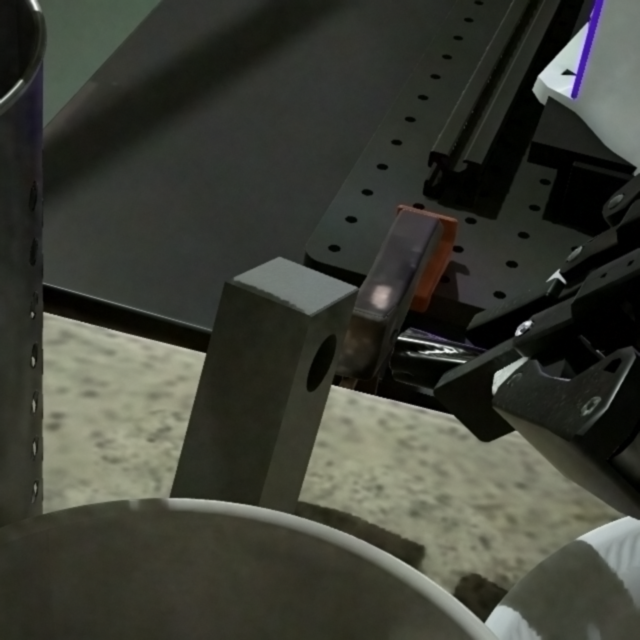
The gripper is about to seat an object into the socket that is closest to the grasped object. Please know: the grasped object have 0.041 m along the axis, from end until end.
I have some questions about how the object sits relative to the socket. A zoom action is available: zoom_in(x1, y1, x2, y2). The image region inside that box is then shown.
zoom_in(280, 240, 480, 440)
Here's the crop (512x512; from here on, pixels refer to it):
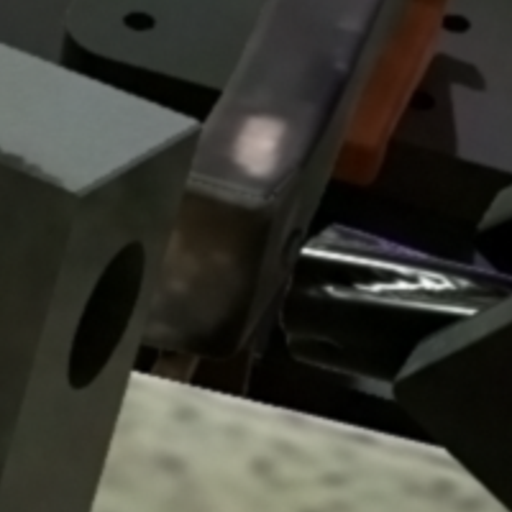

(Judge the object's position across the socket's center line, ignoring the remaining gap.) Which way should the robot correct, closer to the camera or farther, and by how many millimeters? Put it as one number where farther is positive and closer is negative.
-3.7 mm

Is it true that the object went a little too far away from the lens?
Yes

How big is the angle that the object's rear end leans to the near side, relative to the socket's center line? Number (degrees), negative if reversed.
10

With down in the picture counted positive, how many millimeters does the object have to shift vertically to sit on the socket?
11.0 mm

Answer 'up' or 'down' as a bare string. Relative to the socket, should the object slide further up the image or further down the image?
down

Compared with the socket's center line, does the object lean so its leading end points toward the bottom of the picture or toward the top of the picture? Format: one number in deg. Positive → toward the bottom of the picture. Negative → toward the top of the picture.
5

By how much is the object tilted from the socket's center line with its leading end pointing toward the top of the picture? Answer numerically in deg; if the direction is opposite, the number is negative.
-5
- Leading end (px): (308, 289)
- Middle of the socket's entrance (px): (106, 315)
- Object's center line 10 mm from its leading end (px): (390, 313)
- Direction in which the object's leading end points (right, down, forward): [-0.86, -0.25, 0.44]
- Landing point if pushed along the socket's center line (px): (152, 226)
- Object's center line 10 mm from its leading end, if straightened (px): (391, 322)
